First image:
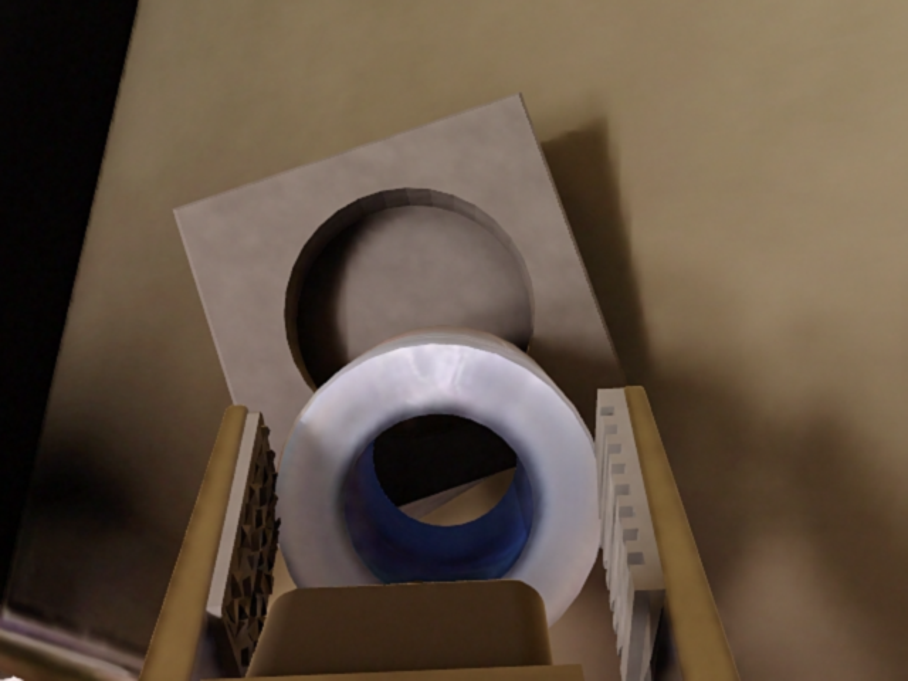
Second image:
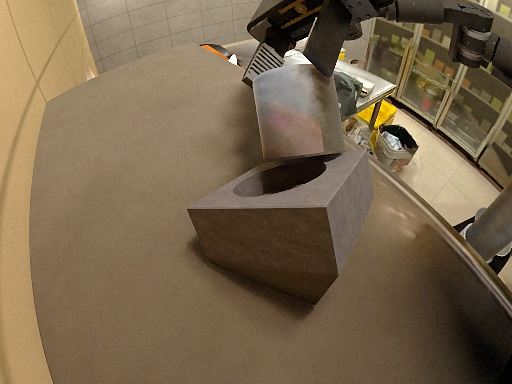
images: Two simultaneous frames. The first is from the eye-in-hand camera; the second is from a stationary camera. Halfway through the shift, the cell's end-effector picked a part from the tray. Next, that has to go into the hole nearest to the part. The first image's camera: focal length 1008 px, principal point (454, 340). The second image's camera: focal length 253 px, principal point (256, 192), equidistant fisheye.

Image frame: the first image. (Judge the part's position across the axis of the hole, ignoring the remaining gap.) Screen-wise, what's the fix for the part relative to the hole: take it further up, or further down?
Take it further up on the screen.
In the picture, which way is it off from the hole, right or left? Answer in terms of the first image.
right
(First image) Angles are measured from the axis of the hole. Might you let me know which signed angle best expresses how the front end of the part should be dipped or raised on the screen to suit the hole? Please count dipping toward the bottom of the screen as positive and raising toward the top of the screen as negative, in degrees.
+10°
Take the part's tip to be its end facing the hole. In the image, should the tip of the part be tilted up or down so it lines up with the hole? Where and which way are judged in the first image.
down
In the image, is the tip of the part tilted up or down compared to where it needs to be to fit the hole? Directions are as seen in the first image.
up
